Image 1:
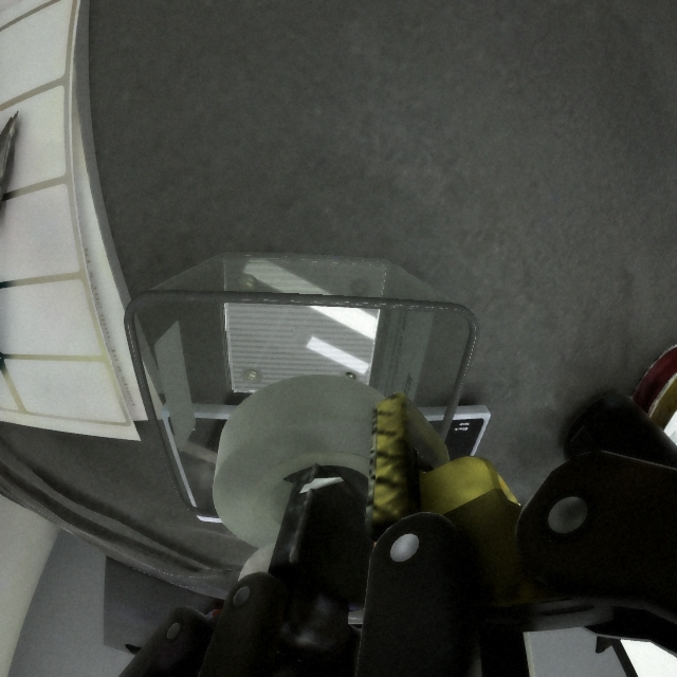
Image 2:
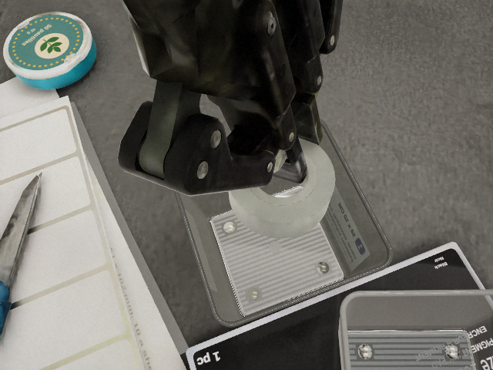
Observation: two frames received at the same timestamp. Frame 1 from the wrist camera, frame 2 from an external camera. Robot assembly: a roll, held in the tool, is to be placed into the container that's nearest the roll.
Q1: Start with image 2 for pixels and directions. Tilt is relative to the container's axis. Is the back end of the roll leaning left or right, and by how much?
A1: Right, 3°

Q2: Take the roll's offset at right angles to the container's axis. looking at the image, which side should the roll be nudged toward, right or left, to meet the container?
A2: left

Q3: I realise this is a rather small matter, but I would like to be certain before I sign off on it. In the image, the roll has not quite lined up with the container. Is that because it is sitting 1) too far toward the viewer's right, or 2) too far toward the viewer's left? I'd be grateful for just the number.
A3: 1

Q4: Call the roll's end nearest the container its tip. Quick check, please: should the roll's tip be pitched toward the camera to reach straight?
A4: No

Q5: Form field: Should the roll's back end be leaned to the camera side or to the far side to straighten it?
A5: The back end should be leaned 7° to the camera side.

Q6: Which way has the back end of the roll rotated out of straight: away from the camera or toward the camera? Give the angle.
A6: Away from the camera, 7°

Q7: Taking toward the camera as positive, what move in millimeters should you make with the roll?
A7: 6.9 mm

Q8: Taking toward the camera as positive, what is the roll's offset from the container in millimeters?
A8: -6.9 mm
